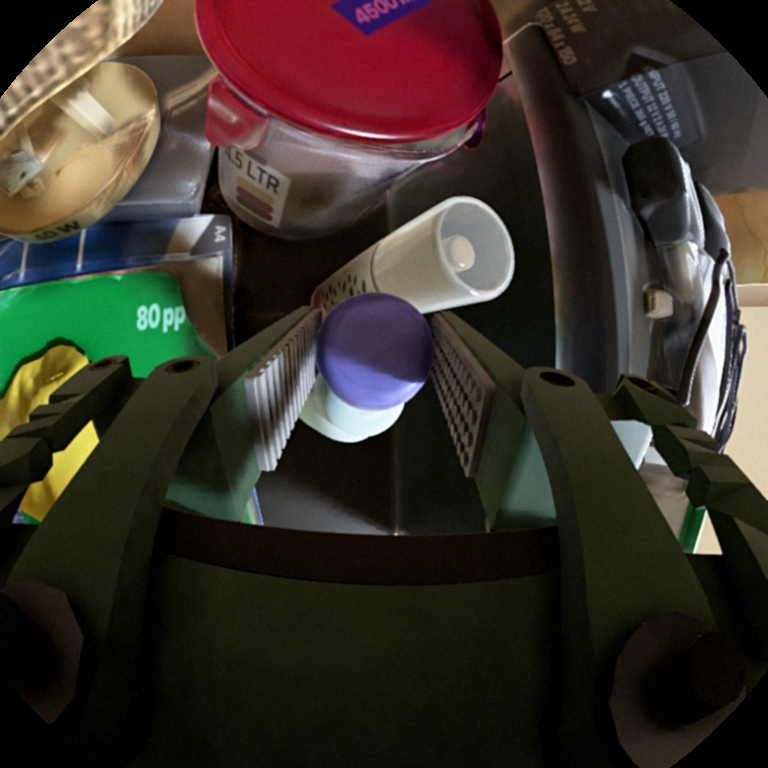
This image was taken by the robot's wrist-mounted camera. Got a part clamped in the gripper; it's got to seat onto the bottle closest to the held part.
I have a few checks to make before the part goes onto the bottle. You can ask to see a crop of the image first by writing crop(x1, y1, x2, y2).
crop(260, 250, 500, 490)
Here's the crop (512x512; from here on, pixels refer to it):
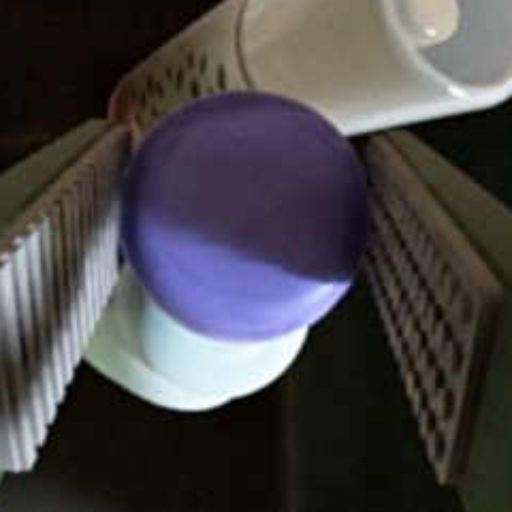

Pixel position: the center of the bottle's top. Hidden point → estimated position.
(227, 303)

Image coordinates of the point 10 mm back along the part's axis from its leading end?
(244, 211)

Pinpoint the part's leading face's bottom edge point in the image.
(227, 343)

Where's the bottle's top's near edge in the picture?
(134, 293)

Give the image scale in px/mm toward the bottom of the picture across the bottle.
5.1

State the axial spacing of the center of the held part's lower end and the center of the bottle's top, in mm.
11

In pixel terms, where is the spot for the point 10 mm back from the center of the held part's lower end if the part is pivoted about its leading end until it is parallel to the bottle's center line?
(268, 227)

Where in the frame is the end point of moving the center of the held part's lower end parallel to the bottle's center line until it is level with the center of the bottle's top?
(220, 227)

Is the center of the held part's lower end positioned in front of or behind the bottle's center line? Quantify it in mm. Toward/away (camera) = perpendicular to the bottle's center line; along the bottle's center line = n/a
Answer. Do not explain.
4 mm in front

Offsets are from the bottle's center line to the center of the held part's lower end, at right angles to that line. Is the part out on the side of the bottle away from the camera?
No

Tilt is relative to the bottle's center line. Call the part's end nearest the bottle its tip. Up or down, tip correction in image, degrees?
Up 12°

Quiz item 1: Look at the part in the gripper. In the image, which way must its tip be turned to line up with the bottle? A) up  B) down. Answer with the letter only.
A

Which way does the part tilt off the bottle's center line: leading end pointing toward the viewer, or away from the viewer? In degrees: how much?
26° away
